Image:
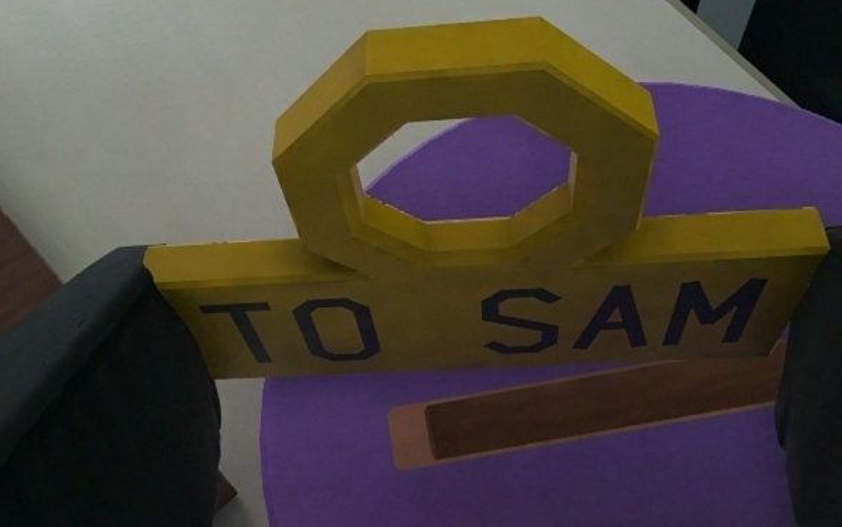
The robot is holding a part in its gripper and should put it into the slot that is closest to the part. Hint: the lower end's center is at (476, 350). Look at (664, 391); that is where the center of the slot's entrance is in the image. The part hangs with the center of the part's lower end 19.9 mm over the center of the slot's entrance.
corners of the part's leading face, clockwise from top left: (208, 342), (761, 316), (772, 358), (203, 381)
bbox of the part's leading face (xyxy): [203, 316, 772, 381]
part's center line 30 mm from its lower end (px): (460, 130)
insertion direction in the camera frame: [0.11, 0.52, 0.85]
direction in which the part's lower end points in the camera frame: [0.12, 0.55, 0.83]
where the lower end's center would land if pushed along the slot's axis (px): (481, 425)
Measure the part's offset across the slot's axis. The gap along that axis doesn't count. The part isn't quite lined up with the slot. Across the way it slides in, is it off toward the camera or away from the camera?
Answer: toward
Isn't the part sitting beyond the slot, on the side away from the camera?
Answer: No
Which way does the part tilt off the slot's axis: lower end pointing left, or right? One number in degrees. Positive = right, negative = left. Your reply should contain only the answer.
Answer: 1
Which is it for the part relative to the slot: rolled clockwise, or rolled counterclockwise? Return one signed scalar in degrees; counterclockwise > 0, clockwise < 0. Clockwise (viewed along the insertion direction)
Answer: -8
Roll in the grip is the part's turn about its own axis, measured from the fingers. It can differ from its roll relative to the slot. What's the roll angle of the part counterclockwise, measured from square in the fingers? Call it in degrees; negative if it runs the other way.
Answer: 0
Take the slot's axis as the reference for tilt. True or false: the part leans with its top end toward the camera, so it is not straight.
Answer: False
